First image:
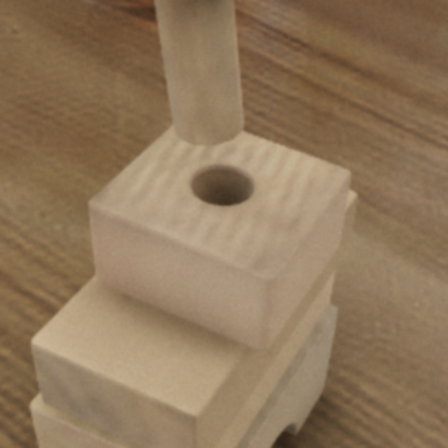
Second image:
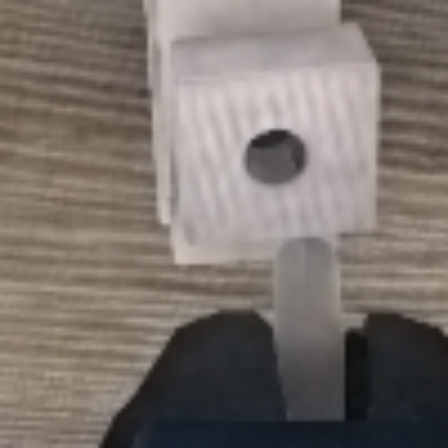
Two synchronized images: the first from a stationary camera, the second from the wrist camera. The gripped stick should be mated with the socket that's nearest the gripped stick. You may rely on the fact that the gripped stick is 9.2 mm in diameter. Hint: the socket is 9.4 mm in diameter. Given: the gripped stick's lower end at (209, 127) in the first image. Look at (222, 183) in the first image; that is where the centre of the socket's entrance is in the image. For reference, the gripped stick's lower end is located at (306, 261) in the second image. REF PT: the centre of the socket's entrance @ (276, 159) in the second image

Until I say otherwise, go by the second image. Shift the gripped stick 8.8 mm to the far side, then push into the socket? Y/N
No. That move goes the wrong way. Tilt the gripped stick's rear end 7 degrees right, pivoting on its leading end. Shift the gripped stick 8.8 mm to the near side. Then guide it straight in.
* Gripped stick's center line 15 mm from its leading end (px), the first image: (196, 19)
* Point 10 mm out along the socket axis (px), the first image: (224, 128)
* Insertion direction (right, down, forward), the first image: [-0.14, 0.70, 0.70]
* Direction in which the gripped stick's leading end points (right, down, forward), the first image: [-0.02, 0.73, 0.68]
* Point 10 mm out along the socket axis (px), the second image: (284, 191)
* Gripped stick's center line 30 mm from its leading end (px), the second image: (310, 392)
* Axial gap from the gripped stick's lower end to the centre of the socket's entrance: 16.0 mm
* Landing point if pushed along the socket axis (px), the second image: (291, 206)
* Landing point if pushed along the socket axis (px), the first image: (207, 219)
